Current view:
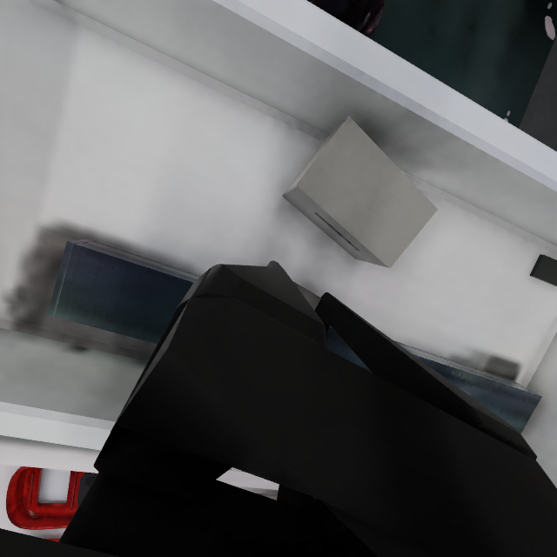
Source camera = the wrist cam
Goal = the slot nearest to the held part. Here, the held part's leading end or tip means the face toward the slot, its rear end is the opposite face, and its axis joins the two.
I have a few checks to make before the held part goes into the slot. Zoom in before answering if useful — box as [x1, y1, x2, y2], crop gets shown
[250, 190, 390, 330]
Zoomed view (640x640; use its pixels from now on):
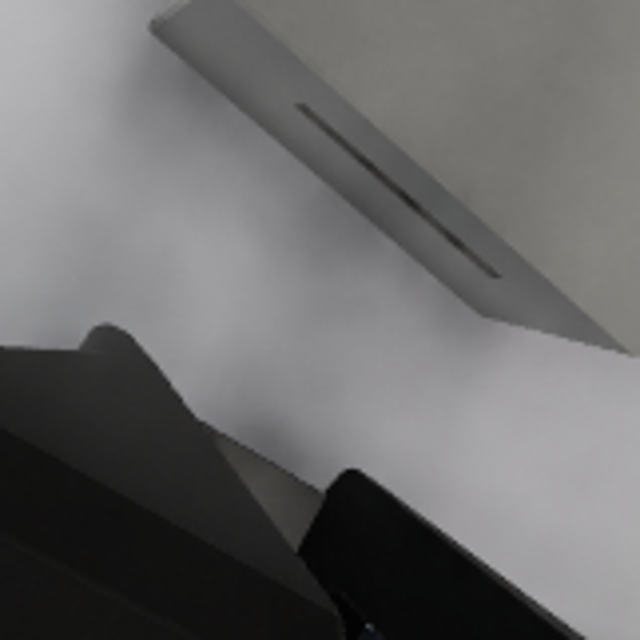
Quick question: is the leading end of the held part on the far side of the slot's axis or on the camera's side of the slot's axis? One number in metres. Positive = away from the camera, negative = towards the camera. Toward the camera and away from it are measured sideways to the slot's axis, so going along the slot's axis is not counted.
-0.003
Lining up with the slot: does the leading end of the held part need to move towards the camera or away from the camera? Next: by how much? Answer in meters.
away, 0.003 m
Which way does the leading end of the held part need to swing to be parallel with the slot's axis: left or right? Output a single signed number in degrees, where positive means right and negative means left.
+8
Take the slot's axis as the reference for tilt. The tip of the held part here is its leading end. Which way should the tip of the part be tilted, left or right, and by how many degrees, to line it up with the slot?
Right, 8 degrees
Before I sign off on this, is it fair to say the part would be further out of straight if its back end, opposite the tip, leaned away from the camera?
No
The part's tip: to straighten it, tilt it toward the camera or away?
Toward, by 7°.
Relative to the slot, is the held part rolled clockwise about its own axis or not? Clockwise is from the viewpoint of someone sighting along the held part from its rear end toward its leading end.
no
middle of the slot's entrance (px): (401, 194)
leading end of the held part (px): (213, 428)
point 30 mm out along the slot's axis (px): (224, 419)
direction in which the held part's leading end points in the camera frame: [0.50, -0.86, 0.07]
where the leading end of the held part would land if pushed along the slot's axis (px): (402, 188)
